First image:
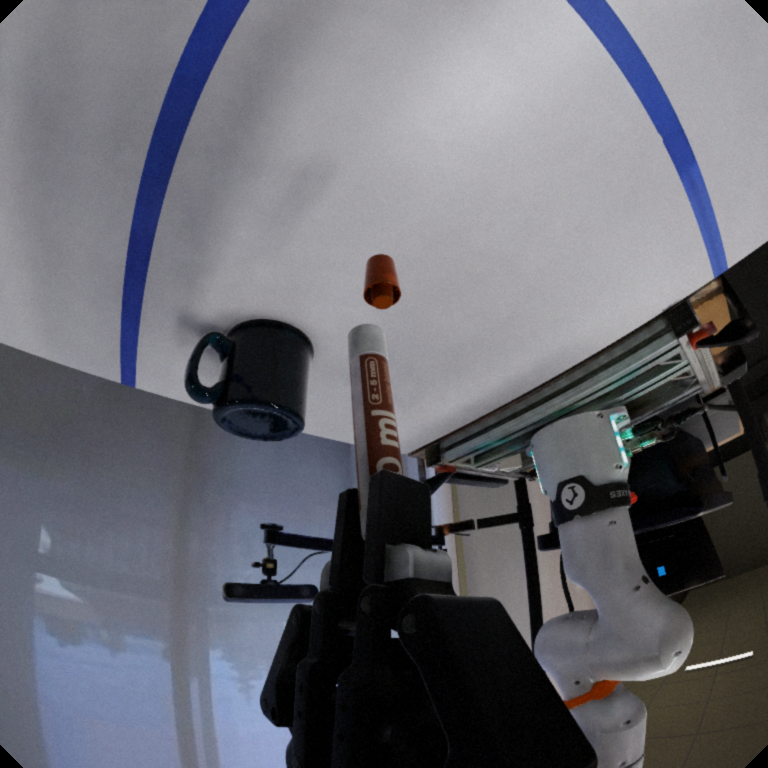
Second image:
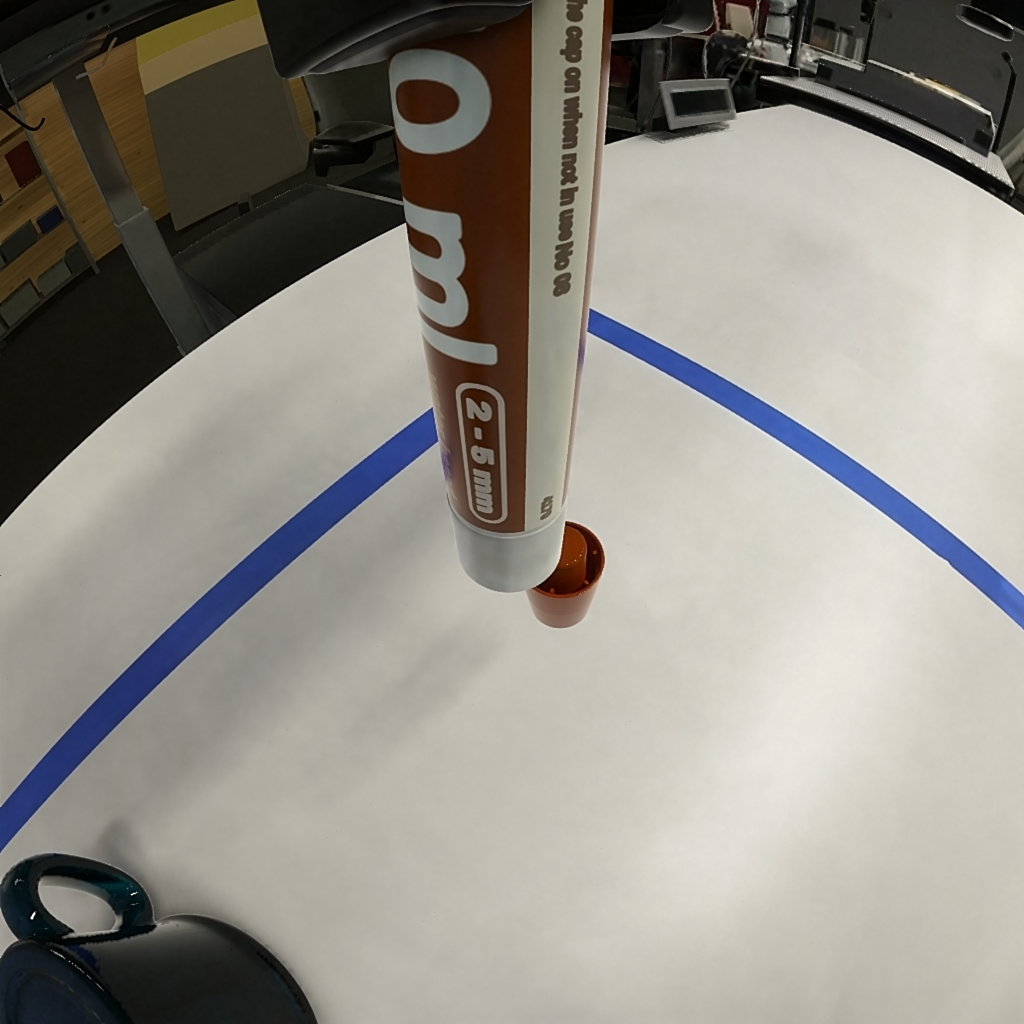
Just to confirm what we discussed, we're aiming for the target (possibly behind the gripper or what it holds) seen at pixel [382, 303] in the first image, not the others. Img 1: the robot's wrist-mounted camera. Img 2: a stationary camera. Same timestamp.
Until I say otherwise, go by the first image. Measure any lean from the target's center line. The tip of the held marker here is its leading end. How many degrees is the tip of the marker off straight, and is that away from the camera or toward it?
3°, away from the camera
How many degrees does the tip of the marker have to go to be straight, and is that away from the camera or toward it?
3°, toward the camera
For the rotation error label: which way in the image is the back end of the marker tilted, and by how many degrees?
Right, 3°
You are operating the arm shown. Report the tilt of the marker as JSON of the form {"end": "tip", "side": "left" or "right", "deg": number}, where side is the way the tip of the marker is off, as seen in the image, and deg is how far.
{"end": "tip", "side": "left", "deg": 3}
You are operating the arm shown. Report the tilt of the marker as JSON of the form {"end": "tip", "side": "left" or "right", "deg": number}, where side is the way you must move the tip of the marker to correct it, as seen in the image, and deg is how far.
{"end": "tip", "side": "right", "deg": 3}
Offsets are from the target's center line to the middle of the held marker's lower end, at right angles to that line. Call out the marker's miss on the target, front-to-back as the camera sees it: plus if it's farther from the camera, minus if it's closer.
+8.5 mm
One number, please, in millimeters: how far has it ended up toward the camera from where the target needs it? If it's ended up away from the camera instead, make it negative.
-8.5 mm
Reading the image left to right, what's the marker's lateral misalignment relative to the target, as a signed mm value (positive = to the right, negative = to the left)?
-8.3 mm
